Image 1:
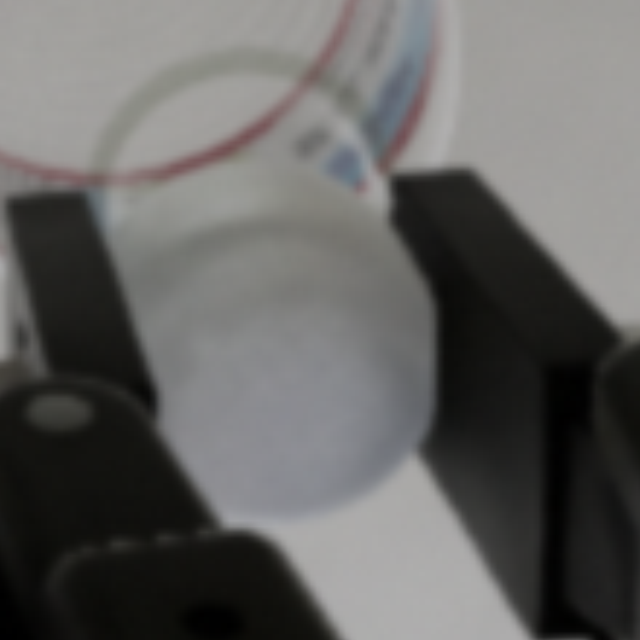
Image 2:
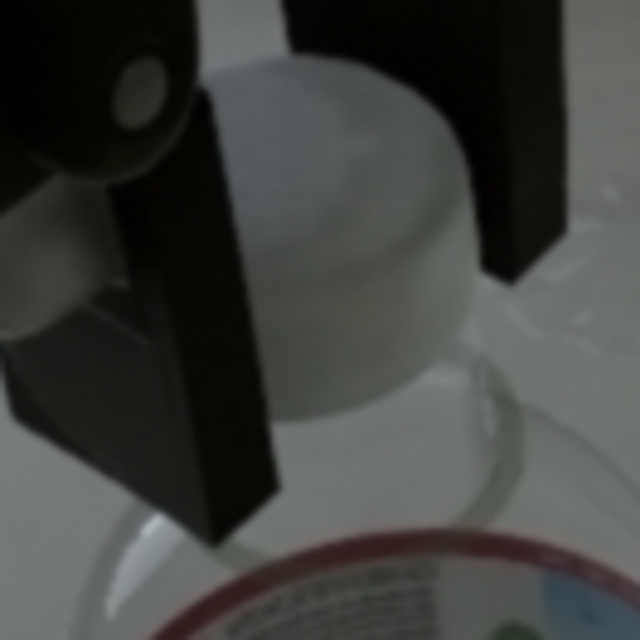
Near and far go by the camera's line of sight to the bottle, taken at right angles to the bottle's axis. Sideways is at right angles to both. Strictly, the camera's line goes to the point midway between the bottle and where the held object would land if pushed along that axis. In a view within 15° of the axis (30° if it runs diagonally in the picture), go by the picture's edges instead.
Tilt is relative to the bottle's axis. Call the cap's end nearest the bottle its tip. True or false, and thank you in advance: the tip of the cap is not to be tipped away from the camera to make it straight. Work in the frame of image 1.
True

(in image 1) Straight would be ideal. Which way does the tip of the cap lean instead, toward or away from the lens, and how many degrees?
Away from the lens, 2°

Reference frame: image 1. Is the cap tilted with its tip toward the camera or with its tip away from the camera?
It's tilted 2° with its tip away from the camera.

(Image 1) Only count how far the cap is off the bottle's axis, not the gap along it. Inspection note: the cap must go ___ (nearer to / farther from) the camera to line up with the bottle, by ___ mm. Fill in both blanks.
Nearer to, 4 mm

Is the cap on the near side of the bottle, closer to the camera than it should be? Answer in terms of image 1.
No

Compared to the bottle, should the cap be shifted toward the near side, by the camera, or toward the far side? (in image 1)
Toward the near side, 4 mm.

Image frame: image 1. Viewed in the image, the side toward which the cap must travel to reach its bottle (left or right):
Right

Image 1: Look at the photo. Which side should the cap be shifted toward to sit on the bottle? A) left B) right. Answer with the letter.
B

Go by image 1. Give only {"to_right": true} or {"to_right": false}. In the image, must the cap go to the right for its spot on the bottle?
{"to_right": true}
